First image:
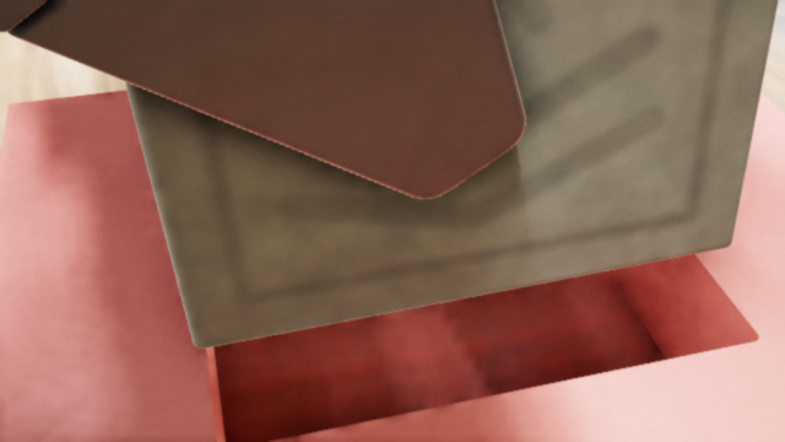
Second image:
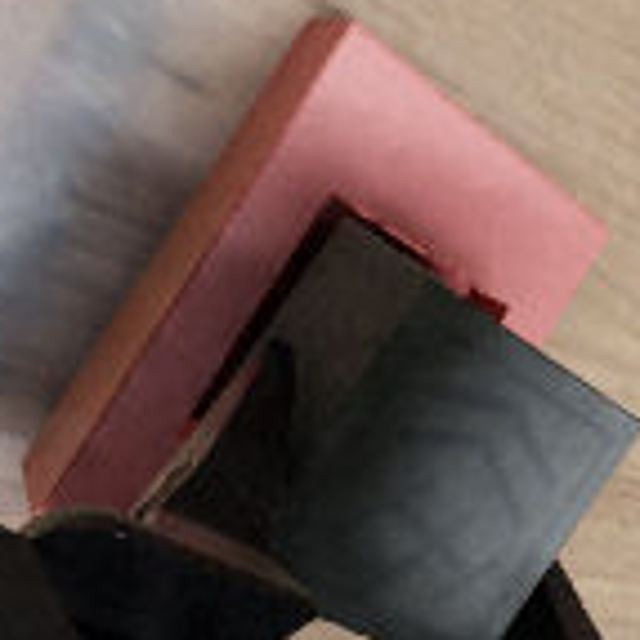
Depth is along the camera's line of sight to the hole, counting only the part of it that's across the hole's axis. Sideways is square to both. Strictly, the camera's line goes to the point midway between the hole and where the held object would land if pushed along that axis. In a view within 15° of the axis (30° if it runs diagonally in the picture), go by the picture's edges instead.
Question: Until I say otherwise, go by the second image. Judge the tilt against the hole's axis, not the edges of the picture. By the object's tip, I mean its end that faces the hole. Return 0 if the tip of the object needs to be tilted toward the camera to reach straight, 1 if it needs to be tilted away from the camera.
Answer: 0
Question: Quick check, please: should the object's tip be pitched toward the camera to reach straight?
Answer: Yes
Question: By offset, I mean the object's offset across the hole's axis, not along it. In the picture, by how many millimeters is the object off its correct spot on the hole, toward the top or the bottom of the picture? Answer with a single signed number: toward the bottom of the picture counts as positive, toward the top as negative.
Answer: +2.3 mm
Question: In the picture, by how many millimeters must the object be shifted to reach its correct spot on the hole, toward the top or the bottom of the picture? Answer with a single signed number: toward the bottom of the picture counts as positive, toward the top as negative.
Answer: -2.3 mm
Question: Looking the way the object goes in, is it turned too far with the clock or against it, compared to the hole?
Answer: With it
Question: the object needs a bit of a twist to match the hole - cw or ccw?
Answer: ccw
